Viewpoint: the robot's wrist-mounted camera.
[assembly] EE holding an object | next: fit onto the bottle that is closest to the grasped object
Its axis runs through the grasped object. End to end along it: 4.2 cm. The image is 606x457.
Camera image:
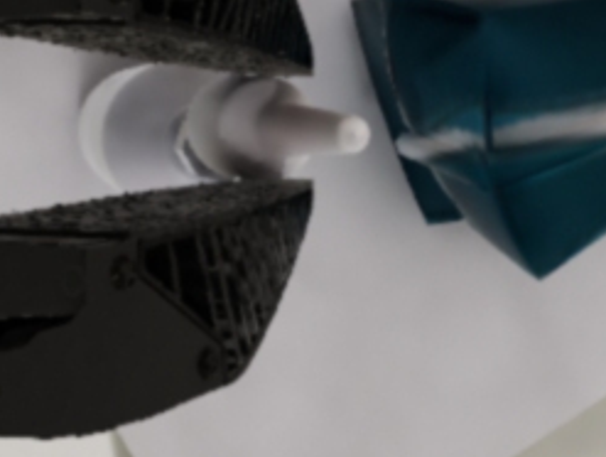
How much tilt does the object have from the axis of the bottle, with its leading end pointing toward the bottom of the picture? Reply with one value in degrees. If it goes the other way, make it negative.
-0.7
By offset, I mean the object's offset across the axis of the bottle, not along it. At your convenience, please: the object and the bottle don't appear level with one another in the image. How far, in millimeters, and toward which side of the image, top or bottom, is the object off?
Toward the top, 4 mm
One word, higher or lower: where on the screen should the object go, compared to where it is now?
lower
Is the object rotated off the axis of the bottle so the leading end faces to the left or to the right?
left
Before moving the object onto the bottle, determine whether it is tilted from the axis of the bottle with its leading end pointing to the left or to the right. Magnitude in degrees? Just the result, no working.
14.9 degrees left
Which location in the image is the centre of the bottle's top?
[221, 146]
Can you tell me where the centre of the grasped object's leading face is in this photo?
[235, 126]
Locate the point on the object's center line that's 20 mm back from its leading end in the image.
[287, 129]
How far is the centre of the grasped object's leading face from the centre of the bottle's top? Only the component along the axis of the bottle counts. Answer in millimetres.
Unclear from nearly end-on: roughly 2 to 25 mm. A side view would help.
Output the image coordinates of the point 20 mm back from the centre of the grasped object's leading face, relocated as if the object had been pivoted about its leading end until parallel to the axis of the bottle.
[257, 129]
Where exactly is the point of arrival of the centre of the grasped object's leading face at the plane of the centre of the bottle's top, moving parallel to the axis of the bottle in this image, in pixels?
[221, 124]
